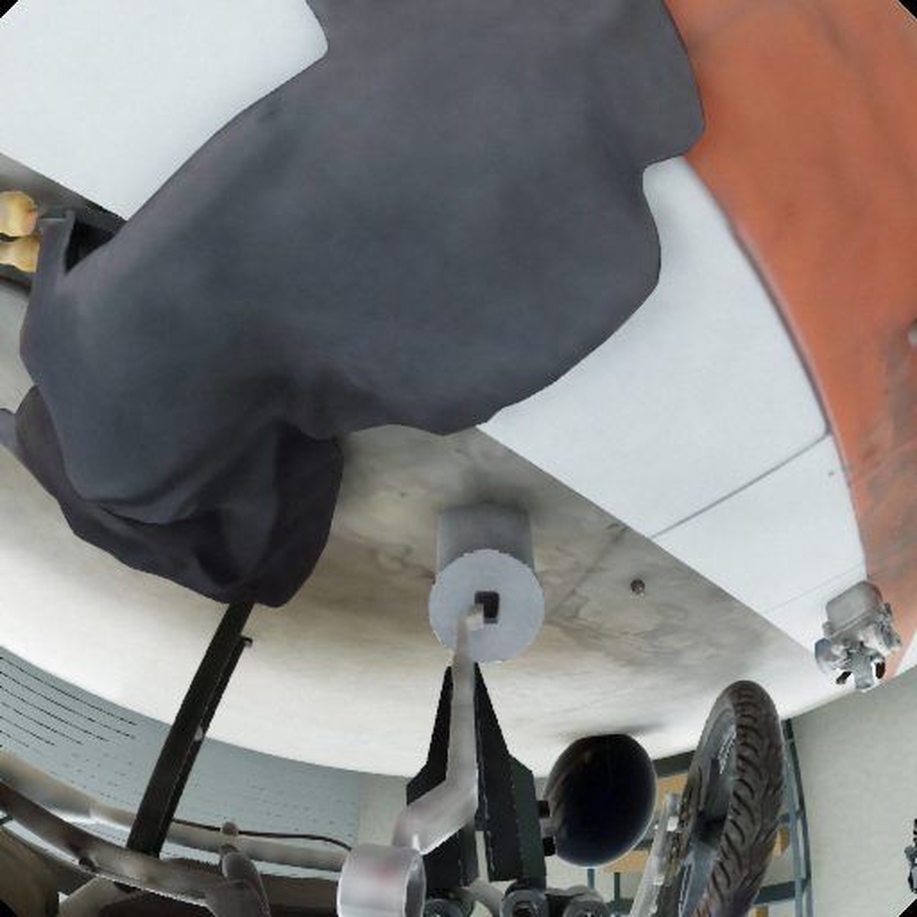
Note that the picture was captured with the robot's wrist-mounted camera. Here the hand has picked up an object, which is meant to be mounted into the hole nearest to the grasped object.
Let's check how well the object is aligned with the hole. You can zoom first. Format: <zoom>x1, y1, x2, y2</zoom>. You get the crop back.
<zoom>390, 550, 570, 730</zoom>
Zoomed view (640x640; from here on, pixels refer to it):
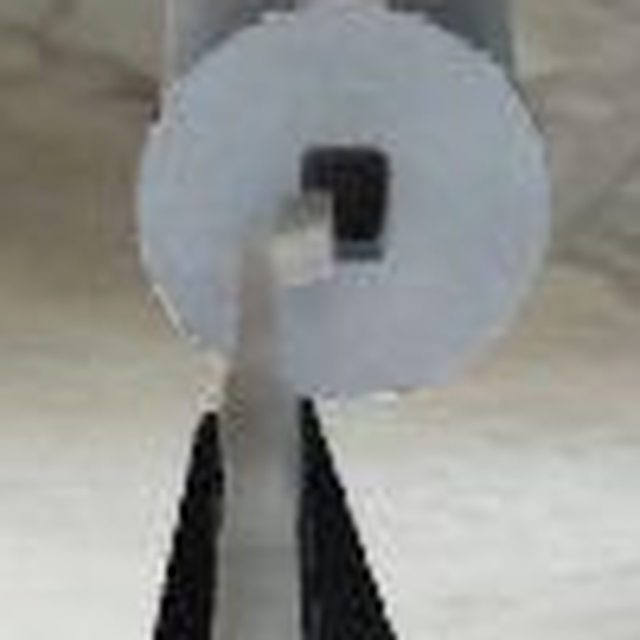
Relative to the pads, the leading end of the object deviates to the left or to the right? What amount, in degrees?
Left, 3°
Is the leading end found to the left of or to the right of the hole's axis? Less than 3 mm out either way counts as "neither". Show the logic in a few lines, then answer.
Leading end at (306, 226), hole at (344, 205)
Gap along the axis ≈ 1.7 mm
Pushed straight in, it lands at (307, 224)
Its miss has a component of 37.2 px to the left
Scale that way ≈ 7.94 px/mm
Offset = 37.2 / 7.94 = 4.7 mm
So: Left
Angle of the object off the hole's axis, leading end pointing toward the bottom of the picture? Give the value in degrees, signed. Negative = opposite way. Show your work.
Leading end at (306, 226)
50 mm back along its center line: (315, 333)
If it were straight, that would be at (300, 307)
The difference has a component of 26.7 px toward the bottom of the picture
At about 10.04 px/mm, that's 26.7 / 10.04 = 2.7 mm
Its tail end leans asin(2.7 / 50) = 3° that way, so its leading end points toward the top of the picture
So: -3
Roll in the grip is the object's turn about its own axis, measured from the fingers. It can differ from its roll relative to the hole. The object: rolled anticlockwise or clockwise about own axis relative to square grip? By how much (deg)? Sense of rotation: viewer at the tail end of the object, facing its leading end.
Clockwise, 5°
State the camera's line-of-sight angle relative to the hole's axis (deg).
8°
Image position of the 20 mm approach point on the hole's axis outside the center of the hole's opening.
(346, 229)
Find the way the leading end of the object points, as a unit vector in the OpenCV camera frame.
[0.02, 0.14, 0.99]
